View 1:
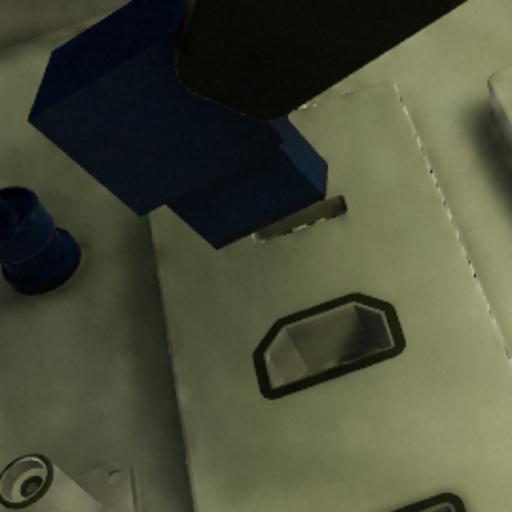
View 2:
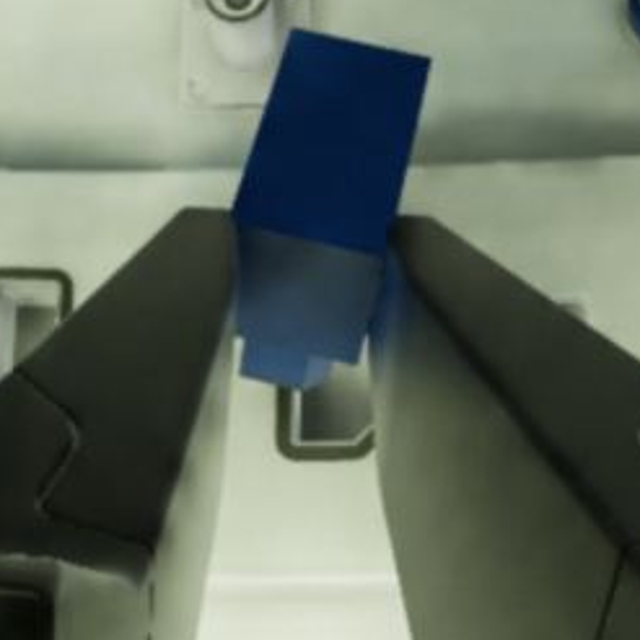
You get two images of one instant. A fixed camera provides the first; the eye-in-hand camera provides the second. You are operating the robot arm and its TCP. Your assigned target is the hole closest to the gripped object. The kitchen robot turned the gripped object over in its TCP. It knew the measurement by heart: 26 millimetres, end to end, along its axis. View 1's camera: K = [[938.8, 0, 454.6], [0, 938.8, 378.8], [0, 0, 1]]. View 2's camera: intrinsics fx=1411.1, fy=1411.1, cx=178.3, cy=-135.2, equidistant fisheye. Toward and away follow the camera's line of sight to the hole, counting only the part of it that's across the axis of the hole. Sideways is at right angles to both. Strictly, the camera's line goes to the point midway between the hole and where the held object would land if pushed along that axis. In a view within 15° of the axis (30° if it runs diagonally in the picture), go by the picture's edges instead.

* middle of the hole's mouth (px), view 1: (325, 340)
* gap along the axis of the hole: 32.9 mm
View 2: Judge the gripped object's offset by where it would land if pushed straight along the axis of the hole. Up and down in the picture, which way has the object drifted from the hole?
Down
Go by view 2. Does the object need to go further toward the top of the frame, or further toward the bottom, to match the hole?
Further toward the top
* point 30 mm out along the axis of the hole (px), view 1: (257, 206)
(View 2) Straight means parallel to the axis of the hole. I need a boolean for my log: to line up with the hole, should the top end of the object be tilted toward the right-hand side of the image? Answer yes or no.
no
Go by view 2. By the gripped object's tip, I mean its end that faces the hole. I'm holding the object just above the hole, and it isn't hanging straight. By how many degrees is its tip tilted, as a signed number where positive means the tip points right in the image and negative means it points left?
-8°
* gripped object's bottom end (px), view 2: (303, 312)
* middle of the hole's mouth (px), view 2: (340, 361)
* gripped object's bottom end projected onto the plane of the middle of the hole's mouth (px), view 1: (344, 351)
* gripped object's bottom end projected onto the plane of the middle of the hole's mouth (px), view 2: (312, 381)
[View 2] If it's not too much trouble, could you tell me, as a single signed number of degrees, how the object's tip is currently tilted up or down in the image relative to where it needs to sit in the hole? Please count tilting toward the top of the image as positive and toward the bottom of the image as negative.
-18°
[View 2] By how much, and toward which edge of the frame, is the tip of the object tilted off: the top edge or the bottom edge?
18° toward the bottom edge
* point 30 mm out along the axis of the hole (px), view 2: (337, 295)
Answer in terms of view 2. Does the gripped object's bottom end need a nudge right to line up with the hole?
yes
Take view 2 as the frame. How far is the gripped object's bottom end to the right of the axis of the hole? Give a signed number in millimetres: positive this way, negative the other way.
-3.3
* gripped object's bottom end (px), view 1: (272, 202)
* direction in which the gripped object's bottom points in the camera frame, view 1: [0.49, 0.50, 0.71]
